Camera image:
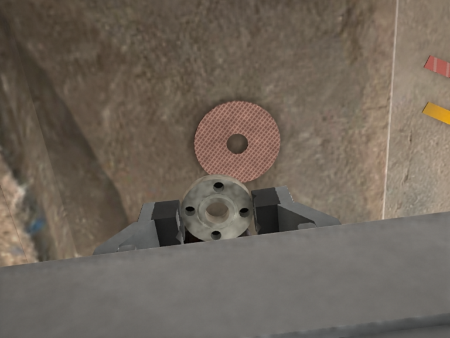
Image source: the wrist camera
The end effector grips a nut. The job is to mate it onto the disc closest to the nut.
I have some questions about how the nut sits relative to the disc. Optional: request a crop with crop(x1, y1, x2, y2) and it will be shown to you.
crop(100, 10, 380, 290)
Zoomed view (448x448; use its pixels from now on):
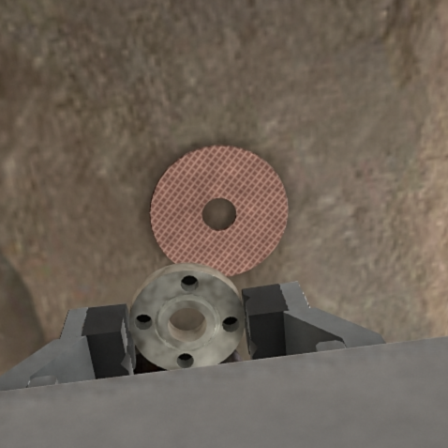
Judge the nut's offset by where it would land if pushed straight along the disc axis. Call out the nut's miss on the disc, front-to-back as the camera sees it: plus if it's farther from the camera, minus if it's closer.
-17.6 mm
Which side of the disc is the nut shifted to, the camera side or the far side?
The camera side, 17.6 mm.
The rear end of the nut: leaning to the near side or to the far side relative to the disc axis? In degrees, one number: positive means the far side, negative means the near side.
0
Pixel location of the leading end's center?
(186, 314)
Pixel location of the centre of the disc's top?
(219, 214)
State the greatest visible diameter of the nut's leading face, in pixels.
113 px
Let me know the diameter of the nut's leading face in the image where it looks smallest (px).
99 px
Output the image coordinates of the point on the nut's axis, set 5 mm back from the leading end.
(187, 323)
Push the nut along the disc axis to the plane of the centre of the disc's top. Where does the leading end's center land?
(178, 183)
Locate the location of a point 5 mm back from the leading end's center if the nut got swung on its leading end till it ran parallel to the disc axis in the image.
(187, 323)
